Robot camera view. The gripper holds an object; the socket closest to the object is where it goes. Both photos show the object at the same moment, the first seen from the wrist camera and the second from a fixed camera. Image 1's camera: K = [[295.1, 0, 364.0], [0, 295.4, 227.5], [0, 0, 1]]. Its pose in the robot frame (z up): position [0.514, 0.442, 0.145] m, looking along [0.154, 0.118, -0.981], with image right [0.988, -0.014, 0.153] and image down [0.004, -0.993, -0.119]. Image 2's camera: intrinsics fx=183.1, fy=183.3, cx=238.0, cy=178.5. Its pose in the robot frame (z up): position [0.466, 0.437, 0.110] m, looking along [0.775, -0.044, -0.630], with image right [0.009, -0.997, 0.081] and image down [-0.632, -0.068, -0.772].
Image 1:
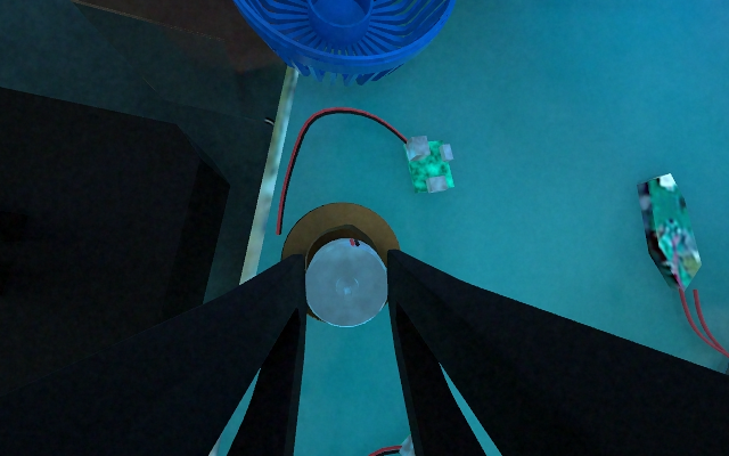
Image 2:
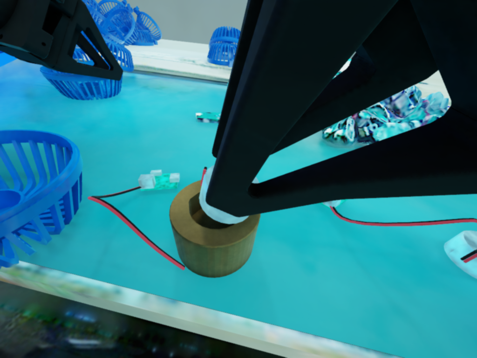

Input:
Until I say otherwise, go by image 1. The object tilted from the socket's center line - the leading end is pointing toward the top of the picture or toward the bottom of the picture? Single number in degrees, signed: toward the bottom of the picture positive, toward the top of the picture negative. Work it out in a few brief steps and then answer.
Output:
Leading end at (346, 275)
20 mm back along its center line: (348, 296)
If it were straight, that would be at (353, 279)
The difference has a component of 17.2 px toward the bottom of the picture
At about 4.08 px/mm, that's 17.2 / 4.08 = 4.2 mm
Its tail end leans asin(4.2 / 20) = 12° that way, so its leading end points toward the top of the picture
=> -12
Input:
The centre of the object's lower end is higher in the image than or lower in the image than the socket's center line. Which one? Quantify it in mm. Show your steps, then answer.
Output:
Leading end at (346, 275), socket at (343, 261)
Gap along the axis ≈ 3.4 mm
Pushed straight in, it lands at (345, 275)
Its miss has a component of 13.6 px toward the bottom of the picture
Scale that way ≈ 3.08 px/mm
Offset = 13.6 / 3.08 = 4.4 mm
=> Lower, 4.4 mm
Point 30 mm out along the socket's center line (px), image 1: (354, 261)
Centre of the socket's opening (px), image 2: (216, 205)
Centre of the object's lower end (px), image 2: (226, 200)
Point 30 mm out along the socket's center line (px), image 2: (216, 146)
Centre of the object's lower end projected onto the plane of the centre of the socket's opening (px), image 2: (226, 205)
